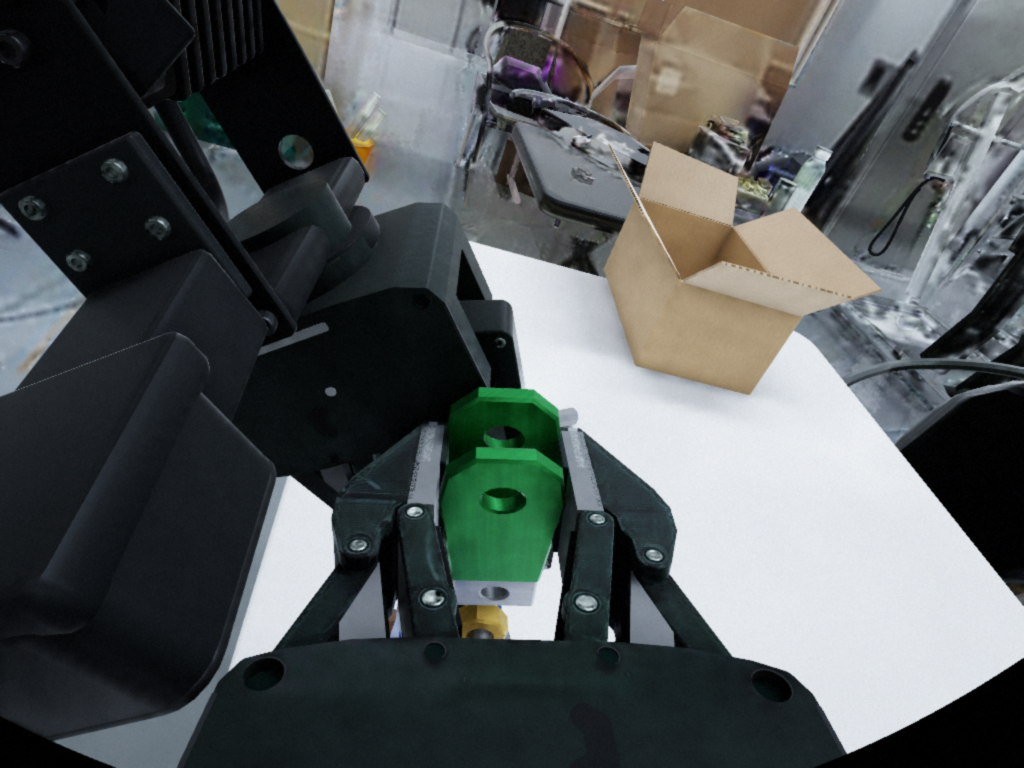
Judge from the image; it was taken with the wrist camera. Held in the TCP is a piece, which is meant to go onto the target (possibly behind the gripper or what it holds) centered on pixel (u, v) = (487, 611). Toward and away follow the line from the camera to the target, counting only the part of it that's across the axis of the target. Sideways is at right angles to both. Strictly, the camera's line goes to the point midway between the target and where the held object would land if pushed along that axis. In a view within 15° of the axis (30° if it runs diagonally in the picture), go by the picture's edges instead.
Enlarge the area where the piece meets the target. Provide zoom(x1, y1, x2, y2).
zoom(420, 480, 600, 660)
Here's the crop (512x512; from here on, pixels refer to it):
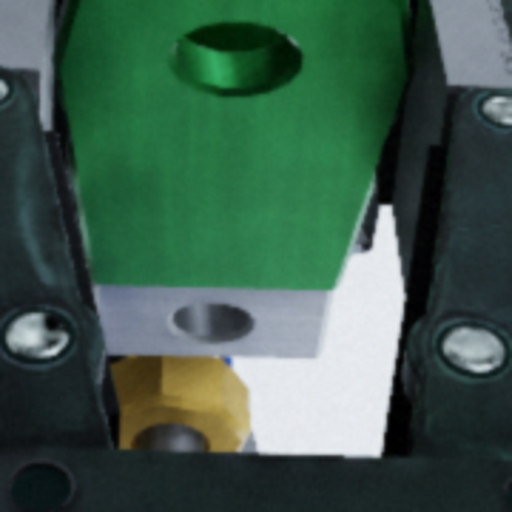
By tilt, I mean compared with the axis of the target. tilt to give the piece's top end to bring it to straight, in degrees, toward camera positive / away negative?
-15°
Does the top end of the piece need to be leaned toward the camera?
No
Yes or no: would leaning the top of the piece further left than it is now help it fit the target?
no
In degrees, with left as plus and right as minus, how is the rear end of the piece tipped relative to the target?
+10°
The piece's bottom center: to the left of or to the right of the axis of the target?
left
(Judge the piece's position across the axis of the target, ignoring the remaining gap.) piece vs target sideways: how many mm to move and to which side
3 mm, right
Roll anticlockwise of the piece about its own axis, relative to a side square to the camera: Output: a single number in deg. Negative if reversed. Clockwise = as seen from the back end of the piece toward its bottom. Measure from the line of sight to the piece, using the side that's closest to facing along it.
+4
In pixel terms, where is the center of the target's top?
(190, 375)
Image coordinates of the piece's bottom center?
(208, 279)
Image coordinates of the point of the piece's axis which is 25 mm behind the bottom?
(217, 168)
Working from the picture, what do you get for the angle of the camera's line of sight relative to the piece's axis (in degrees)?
27 degrees
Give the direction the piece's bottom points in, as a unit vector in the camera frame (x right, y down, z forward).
[-0.06, 0.69, 0.72]
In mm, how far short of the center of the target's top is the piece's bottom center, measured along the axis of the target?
16 mm
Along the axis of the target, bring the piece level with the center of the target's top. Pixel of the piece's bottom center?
(171, 357)
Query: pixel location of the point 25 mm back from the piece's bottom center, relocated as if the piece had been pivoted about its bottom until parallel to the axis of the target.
(275, 141)
